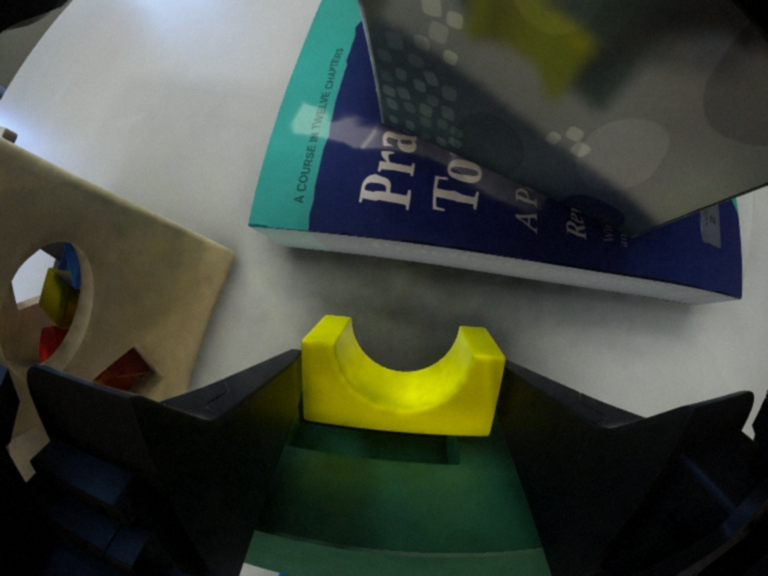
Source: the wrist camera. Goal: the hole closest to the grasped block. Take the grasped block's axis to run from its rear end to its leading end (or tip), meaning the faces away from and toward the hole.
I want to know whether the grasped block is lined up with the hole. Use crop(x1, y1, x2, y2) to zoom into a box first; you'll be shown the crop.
crop(220, 206, 590, 576)
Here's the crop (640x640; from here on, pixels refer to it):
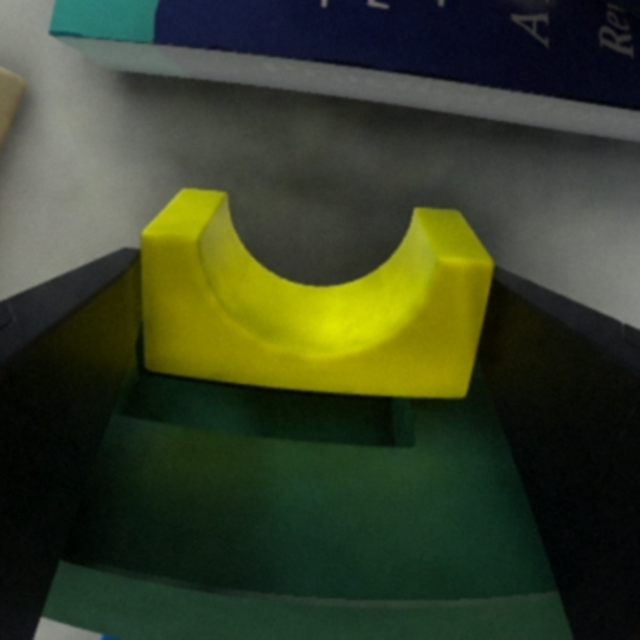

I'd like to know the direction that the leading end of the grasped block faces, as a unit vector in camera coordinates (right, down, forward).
[-0.06, 0.98, 0.19]

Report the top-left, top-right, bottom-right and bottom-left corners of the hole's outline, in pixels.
(134, 318), (402, 346), (416, 447), (85, 408)

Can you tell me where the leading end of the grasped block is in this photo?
(308, 351)

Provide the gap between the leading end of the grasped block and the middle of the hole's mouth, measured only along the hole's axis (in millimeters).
6 mm

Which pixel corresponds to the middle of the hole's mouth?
(257, 380)

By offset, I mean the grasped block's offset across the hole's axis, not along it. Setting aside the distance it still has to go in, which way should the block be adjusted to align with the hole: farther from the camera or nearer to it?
Nearer

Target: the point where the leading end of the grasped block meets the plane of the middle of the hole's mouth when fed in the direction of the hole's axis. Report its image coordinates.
(305, 372)

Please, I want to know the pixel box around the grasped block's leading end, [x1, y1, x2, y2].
[142, 304, 466, 400]

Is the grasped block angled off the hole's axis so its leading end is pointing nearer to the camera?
yes
